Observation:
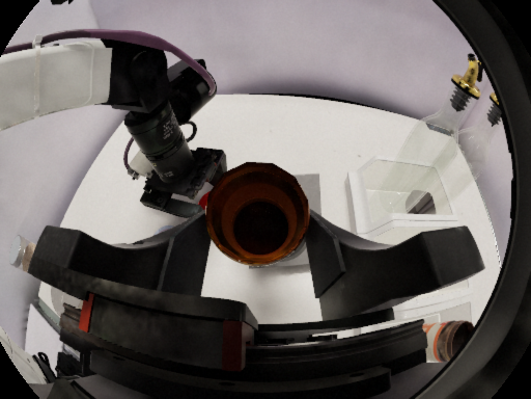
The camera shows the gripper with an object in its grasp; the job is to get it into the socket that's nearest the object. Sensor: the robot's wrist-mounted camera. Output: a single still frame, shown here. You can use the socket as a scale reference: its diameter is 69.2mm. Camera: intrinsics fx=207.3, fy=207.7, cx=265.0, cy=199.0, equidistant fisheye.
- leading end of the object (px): (261, 228)
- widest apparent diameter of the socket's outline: 52 px
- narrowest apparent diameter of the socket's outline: 50 px
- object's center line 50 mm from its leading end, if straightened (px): (260, 238)
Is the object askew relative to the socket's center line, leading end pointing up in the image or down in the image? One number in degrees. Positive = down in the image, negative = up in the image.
+15
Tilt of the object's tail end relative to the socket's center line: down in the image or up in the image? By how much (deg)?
up, 15 degrees
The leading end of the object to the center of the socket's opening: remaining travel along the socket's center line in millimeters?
Unclear from nearly end-on: about 4 to 33 mm. A look from the side would settle it.
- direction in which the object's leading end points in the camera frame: [0.00, 0.21, 0.98]
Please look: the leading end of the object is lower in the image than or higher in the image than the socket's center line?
higher
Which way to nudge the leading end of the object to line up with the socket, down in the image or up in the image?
down
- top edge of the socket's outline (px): (281, 207)
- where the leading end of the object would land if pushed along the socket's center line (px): (261, 226)
